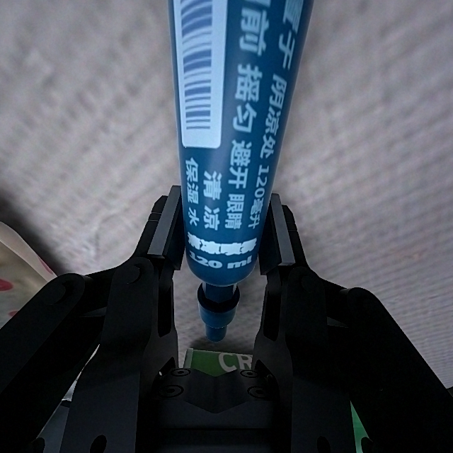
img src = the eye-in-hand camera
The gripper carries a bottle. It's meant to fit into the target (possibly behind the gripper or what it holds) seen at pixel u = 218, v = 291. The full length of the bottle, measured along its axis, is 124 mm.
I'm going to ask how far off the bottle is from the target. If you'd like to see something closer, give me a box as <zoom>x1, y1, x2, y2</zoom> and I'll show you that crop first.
<zoom>140, 180, 330, 370</zoom>
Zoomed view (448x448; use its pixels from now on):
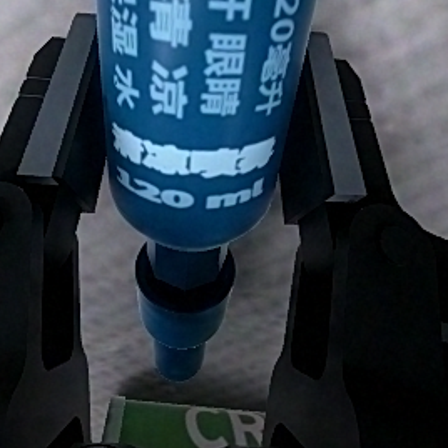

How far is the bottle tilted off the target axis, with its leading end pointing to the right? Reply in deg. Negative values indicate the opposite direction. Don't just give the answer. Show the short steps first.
Leading end at (186, 253)
50 mm back along its center line: (198, 91)
If it were straight, that would be at (199, 91)
The difference has a component of 0.1 px to the left
At about 4.71 px/mm, that's 0.1 / 4.71 = 0.0 mm
Its tail end leans asin(0.0 / 50) = 0° that way
Answer: 0

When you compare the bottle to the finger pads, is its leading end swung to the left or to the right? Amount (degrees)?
0°

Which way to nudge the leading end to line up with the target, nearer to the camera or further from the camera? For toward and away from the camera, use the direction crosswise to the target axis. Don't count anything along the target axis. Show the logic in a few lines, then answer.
Leading end at (186, 253), target at (186, 263)
Gap along the axis ≈ 1.9 mm
Pushed straight in, it lands at (186, 258)
Its miss has a component of 5.1 px further from the camera
Scale that way ≈ 3.06 px/mm
Offset = 5.1 / 3.06 = 1.7 mm
Answer: Nearer
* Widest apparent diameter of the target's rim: 85 px
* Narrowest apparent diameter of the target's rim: 74 px
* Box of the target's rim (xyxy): [143, 229, 227, 304]
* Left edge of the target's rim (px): (143, 260)
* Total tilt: 0°
